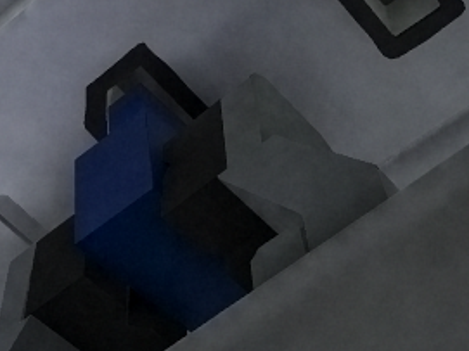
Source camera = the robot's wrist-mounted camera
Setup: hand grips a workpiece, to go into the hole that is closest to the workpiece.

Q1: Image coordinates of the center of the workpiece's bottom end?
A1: (158, 135)

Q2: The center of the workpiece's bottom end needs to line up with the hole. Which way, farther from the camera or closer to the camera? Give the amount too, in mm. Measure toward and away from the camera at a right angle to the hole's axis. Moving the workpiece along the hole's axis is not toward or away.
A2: farther, 0.3 mm

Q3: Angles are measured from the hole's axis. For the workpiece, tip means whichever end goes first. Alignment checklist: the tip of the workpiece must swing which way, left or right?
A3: right

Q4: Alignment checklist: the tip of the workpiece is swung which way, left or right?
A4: left

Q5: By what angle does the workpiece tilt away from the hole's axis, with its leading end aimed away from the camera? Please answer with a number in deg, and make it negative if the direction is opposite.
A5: -3

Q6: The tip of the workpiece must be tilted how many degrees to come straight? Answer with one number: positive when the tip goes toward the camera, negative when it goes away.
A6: -3°

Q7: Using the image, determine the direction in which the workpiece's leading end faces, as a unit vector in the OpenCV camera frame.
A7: [-0.11, -0.58, 0.81]

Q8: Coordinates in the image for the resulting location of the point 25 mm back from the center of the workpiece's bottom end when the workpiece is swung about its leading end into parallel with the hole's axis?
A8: (142, 247)

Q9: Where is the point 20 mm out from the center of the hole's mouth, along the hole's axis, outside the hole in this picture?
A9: (146, 216)

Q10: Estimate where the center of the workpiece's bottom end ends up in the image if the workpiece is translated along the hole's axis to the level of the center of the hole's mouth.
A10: (159, 129)

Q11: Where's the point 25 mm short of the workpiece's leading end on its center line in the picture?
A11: (173, 259)

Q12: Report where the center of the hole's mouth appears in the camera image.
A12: (158, 130)

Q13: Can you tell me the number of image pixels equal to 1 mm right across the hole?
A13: 7.1
